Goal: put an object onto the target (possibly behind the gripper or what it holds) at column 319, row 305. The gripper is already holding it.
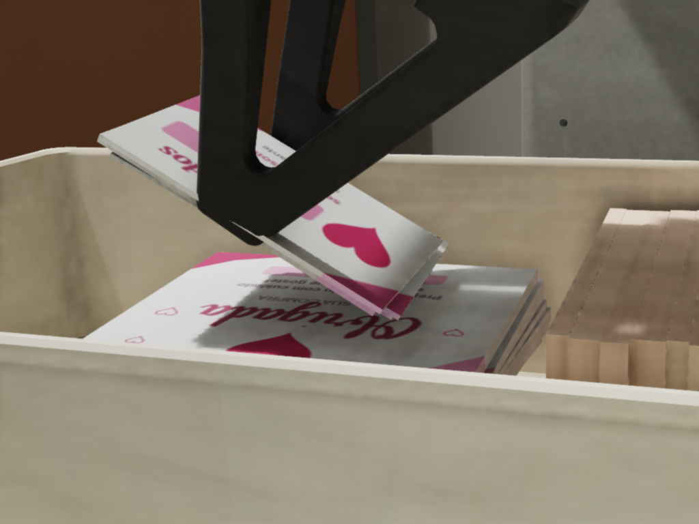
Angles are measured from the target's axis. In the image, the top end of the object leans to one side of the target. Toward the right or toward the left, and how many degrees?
Toward the right, 27°
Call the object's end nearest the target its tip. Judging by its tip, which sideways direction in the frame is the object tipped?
Left
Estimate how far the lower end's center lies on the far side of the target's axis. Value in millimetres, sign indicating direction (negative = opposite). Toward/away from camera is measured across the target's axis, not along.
3
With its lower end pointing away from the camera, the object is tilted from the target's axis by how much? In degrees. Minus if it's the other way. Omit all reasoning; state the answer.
13
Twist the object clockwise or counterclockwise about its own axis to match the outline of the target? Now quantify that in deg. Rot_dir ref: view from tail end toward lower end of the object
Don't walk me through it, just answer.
0°
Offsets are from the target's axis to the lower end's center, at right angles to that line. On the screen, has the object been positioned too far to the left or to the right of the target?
It has been positioned too far to the left.
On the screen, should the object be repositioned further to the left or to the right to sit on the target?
It should be repositioned further to the right.
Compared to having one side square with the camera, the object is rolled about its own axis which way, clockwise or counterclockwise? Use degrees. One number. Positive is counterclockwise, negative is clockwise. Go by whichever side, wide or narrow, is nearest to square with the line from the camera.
-13
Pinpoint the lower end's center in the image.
(289, 205)
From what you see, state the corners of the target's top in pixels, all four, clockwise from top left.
(64, 349), (217, 249), (539, 267), (468, 386)
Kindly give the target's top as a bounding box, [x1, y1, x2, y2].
[64, 249, 539, 386]
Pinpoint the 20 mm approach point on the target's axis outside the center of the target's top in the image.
(313, 215)
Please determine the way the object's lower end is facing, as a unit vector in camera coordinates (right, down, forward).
[-0.43, 0.80, 0.43]
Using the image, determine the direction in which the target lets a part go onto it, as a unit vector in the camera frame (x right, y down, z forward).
[0.05, 0.95, 0.29]
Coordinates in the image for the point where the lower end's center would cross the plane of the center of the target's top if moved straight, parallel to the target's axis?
(296, 302)
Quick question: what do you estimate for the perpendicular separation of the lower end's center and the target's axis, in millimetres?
6 mm
